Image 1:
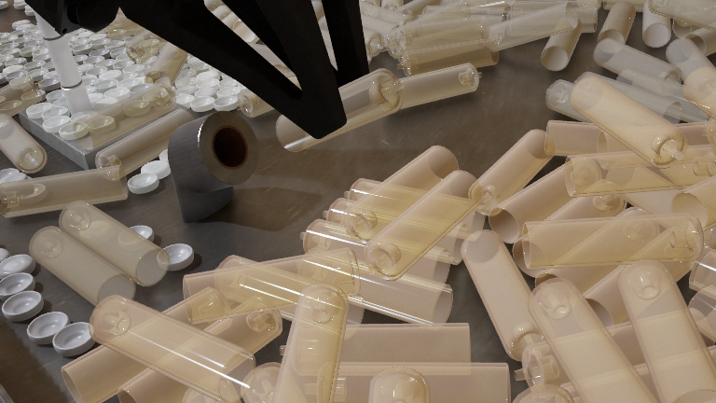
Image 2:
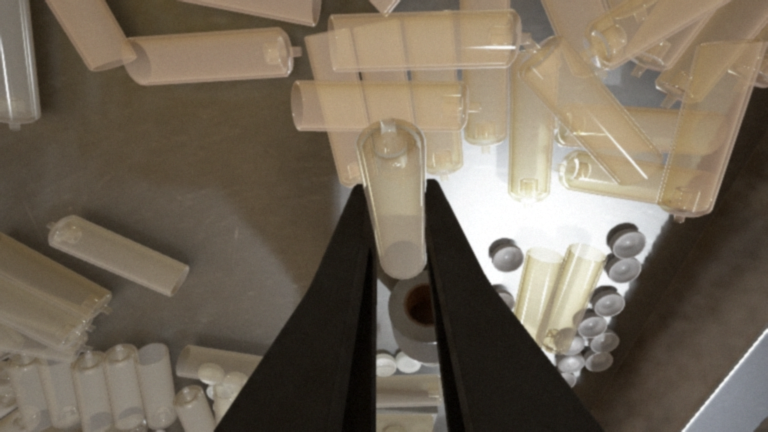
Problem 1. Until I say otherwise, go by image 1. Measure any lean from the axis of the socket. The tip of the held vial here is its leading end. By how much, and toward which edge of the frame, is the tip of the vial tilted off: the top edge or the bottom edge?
4° toward the bottom edge

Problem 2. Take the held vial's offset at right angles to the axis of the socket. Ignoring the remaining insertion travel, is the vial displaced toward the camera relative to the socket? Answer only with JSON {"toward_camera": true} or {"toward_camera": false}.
{"toward_camera": false}
